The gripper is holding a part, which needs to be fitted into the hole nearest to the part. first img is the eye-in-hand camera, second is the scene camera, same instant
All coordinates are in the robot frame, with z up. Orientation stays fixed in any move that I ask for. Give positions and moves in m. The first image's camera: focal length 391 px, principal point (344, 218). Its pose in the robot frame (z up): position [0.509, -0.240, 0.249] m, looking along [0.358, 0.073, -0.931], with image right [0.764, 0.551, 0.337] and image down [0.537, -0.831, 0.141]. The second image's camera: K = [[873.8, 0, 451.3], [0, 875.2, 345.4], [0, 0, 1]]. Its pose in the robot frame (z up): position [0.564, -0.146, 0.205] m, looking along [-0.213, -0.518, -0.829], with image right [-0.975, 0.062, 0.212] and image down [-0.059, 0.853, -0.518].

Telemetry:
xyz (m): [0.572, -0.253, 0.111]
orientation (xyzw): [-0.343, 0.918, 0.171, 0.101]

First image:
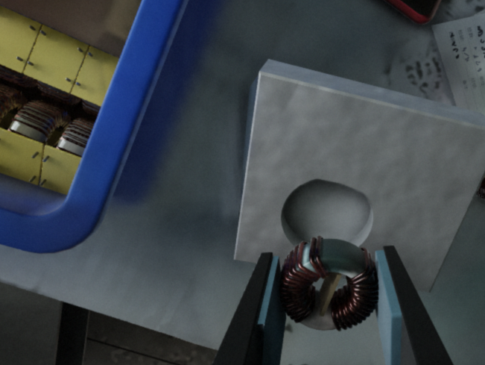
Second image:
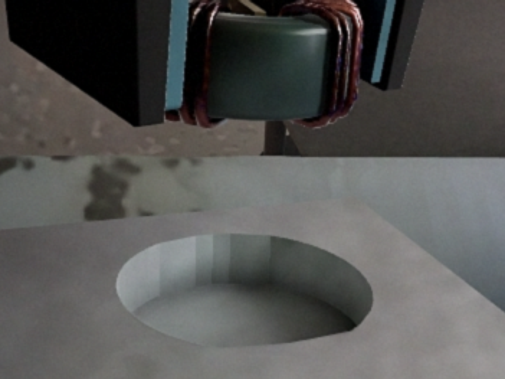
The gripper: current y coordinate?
-0.253 m
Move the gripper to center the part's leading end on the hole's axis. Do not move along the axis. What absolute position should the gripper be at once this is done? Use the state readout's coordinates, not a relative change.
[0.568, -0.249, 0.113]
